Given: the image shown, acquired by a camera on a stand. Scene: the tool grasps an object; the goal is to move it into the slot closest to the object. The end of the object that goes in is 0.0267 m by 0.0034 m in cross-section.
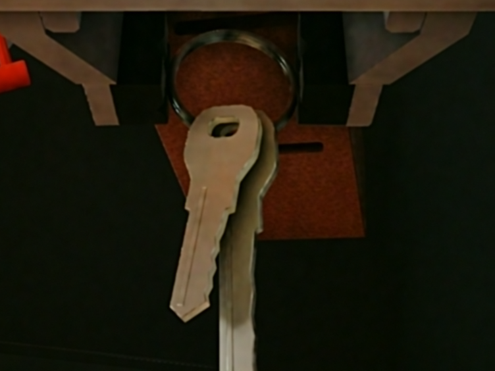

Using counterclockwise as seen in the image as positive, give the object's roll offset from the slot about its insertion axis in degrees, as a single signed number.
-20

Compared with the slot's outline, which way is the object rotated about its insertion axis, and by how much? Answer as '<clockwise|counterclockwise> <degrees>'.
clockwise 20

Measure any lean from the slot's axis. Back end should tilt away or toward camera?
toward

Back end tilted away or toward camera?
away

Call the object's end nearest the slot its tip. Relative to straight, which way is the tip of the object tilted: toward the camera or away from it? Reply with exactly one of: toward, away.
toward

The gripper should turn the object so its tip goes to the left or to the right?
So the tip goes to the right.

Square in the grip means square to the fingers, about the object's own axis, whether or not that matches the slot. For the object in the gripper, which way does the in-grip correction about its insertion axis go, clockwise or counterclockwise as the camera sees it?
counterclockwise
